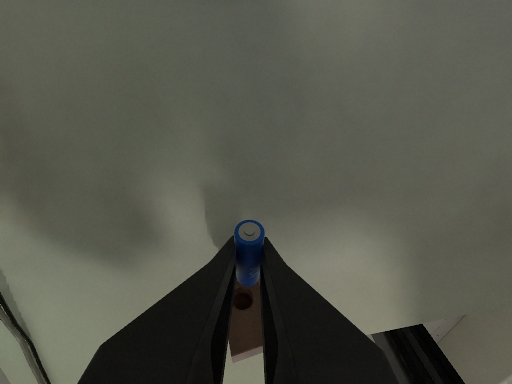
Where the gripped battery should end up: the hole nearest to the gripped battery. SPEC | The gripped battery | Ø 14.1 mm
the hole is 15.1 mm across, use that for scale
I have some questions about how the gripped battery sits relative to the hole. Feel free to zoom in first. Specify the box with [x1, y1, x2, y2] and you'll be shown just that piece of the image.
[170, 230, 280, 340]
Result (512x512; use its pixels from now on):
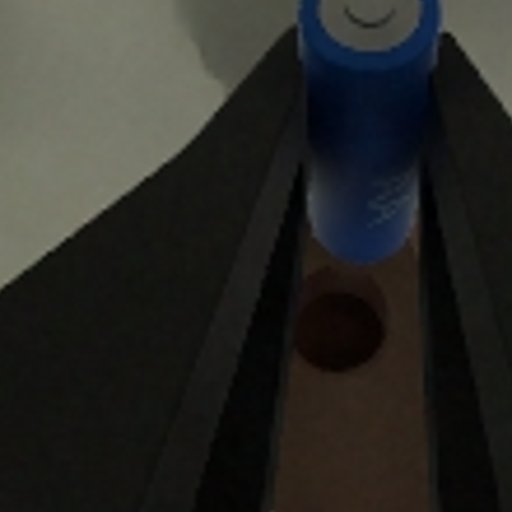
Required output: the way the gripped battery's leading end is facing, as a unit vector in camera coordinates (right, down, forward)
[-0.04, 0.70, 0.72]
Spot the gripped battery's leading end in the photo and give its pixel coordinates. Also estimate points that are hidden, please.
(362, 212)
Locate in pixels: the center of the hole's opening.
(337, 316)
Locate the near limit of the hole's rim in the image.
(335, 372)
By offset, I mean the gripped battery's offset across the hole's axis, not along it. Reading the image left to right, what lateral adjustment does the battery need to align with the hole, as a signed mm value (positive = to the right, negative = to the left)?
-3 mm
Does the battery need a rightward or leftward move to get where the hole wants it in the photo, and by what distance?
Leftward, 3 mm
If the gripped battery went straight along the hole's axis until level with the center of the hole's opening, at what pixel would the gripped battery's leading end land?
(358, 281)
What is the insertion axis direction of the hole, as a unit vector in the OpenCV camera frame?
[-0.05, 0.70, 0.71]
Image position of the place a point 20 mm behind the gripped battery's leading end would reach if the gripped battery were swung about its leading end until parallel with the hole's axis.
(366, 142)
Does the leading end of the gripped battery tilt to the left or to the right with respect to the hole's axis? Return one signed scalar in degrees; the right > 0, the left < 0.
0
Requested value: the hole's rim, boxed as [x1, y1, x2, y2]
[287, 264, 388, 371]
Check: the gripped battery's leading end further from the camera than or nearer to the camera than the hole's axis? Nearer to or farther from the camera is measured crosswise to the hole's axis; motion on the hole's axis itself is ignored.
Further
